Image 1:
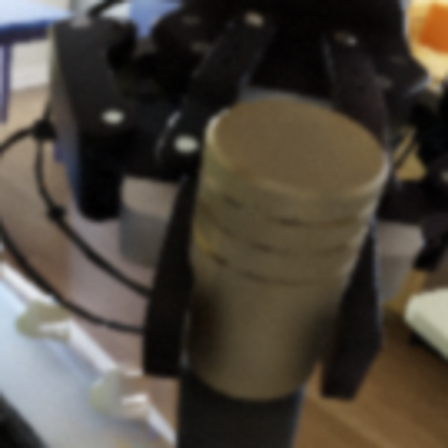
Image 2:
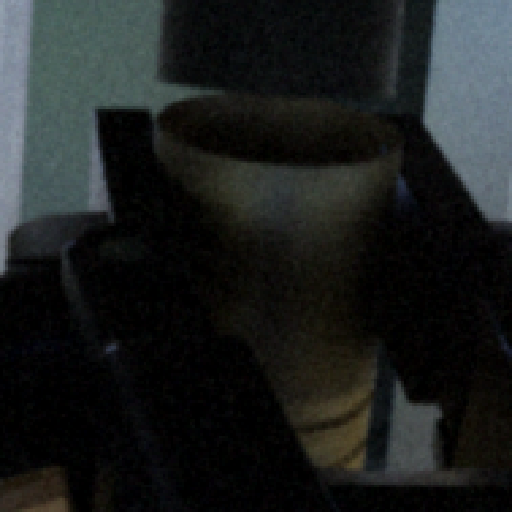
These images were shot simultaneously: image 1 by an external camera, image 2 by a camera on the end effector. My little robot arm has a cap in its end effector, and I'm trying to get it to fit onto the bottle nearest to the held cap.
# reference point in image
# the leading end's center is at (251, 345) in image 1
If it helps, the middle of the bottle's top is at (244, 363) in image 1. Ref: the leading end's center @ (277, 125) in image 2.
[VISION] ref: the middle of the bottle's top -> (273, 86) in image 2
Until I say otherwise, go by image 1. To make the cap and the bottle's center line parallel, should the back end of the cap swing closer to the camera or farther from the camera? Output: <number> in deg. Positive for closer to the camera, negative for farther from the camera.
-10

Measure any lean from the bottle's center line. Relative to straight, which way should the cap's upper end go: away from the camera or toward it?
Its upper end should go away from the camera.

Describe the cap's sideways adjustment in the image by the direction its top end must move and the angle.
Left, 2°

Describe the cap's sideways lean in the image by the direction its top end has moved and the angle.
Right, 2°
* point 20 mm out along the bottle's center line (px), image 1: (256, 286)
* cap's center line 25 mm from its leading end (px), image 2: (258, 311)
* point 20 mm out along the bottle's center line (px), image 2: (258, 247)
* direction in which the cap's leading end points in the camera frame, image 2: [0.04, -0.94, -0.33]
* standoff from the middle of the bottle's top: 4.7 mm
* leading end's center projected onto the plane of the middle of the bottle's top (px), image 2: (281, 87)
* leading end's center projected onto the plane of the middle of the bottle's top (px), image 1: (248, 362)

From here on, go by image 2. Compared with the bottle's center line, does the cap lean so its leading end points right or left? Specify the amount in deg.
0°
